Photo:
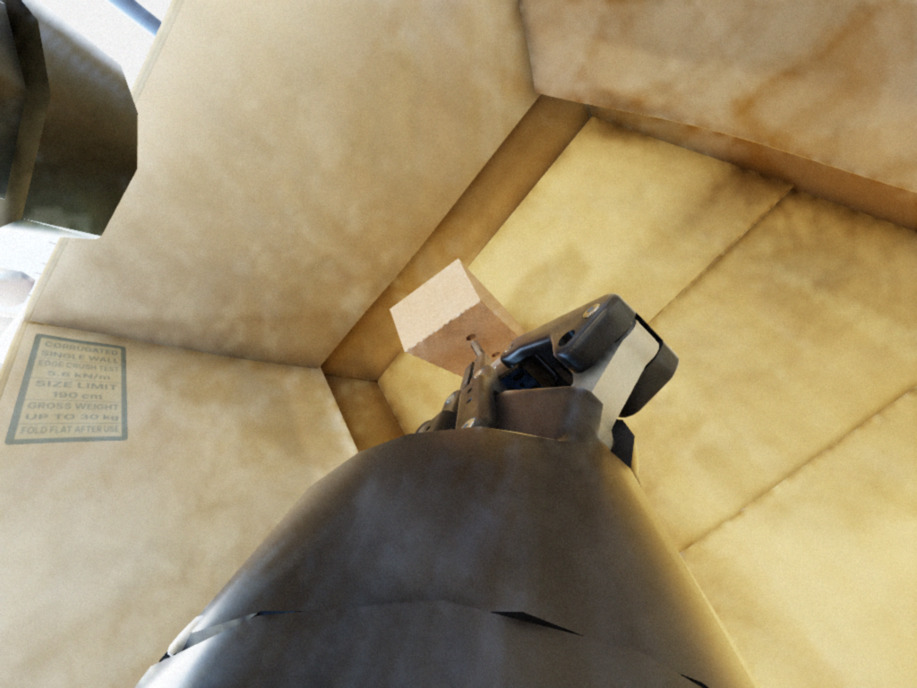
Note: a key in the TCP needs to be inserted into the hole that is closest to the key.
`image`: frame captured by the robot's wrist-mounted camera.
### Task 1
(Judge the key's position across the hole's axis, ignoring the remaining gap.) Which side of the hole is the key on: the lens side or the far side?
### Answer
the far side
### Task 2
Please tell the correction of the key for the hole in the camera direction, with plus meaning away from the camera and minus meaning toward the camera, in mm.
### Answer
-4 mm
